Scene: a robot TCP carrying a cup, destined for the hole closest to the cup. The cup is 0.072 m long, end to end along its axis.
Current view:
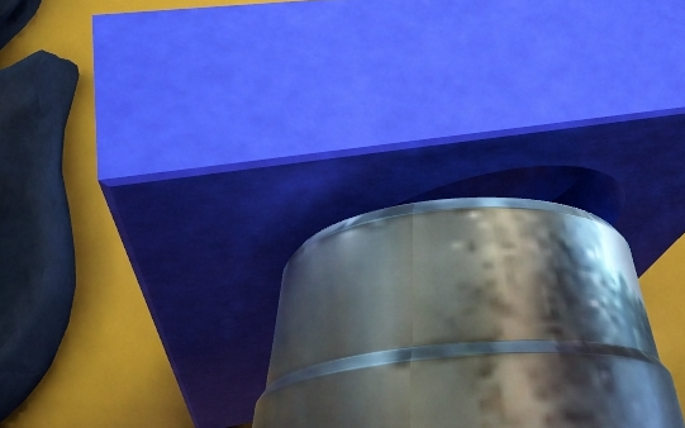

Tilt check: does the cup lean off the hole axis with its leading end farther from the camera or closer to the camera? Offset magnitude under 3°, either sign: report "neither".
neither
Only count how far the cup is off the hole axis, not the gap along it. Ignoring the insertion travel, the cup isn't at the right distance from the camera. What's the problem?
It's too close to the camera.
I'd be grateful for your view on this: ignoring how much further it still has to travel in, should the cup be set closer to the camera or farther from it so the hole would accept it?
farther
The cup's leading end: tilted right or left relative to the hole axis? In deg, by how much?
11° right
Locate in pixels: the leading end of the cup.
[456, 260]
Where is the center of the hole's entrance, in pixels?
[475, 246]
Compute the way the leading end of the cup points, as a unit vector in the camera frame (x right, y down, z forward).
[-0.06, -0.88, 0.46]
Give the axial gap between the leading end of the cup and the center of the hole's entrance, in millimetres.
7.1
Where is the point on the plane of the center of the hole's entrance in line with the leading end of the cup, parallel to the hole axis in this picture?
[444, 215]
